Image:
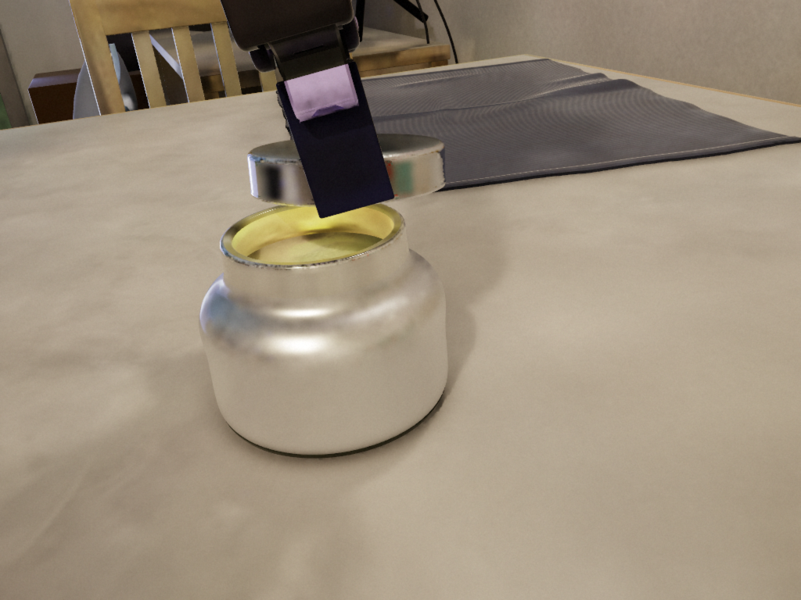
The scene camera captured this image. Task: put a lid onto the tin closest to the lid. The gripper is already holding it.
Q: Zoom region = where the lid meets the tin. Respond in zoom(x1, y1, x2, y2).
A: zoom(110, 30, 510, 430)
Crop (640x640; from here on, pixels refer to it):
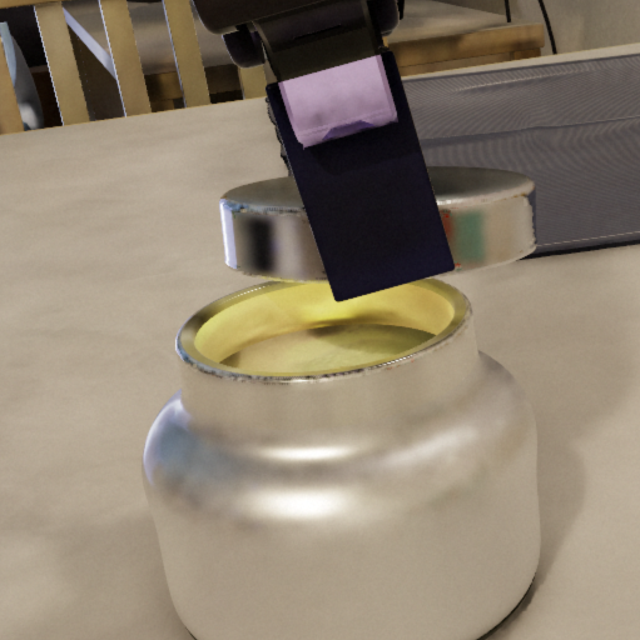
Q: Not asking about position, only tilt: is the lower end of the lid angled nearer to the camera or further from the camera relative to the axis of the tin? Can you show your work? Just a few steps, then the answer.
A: Lower end at (382, 251)
10 mm back along its center line: (379, 202)
If it were straight, that would be at (377, 203)
The difference has a component of 1.7 px further from the camera
At about 1.33 px/mm, that's 1.7 / 1.33 = 1.3 mm
Its top leans asin(1.3 / 10) = 7° that way, so its lower end points nearer to the camera
Answer: nearer
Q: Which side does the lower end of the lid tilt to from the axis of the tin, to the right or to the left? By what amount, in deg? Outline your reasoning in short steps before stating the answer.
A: Lower end at (382, 251)
10 mm back along its center line: (379, 202)
If it were straight, that would be at (377, 203)
The difference has a component of 2.2 px to the right
At about 4.96 px/mm, that's 2.2 / 4.96 = 0.4 mm
Its top leans asin(0.4 / 10) = 2° that way, so its lower end points to the left
Answer: left, 2 degrees
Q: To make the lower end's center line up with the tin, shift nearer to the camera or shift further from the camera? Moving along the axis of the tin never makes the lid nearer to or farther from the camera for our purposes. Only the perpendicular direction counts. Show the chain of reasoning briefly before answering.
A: Lower end at (382, 251), tin at (324, 317)
Gap along the axis ≈ 8.6 mm
Pushed straight on, it lands at (386, 290)
Its miss has a component of 19.6 px further from the camera
Scale that way ≈ 1.69 px/mm
Offset = 19.6 / 1.69 = 11.6 mm
Answer: nearer
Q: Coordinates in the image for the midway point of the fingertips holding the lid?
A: (393, 269)
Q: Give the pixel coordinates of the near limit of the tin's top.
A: (327, 377)
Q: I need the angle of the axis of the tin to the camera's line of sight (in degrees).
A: 69 degrees
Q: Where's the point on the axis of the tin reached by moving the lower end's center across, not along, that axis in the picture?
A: (318, 276)
